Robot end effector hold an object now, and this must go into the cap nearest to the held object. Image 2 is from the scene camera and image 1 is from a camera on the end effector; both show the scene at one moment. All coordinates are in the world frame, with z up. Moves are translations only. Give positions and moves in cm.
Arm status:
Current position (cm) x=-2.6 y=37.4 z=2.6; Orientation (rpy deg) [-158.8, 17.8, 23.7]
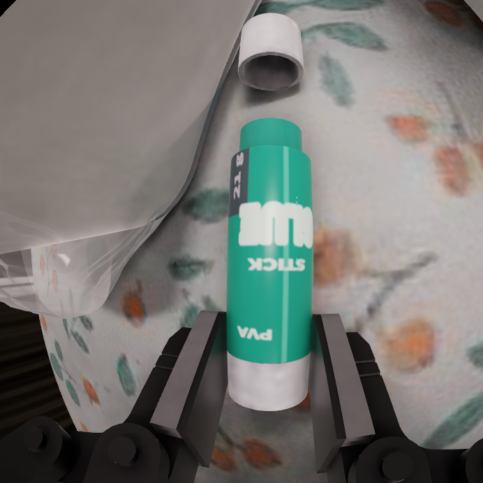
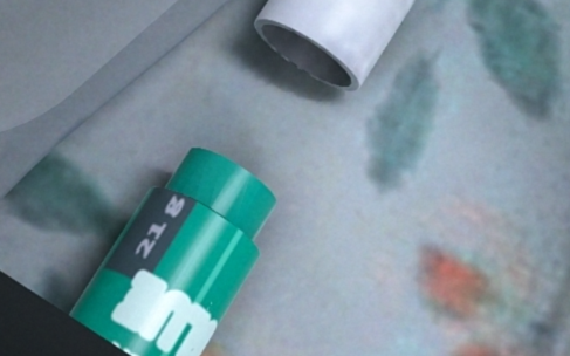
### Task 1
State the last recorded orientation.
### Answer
[-158.8, 17.8, 23.7]
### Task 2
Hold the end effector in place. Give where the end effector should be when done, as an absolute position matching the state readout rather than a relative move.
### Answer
x=-2.6 y=37.4 z=2.6
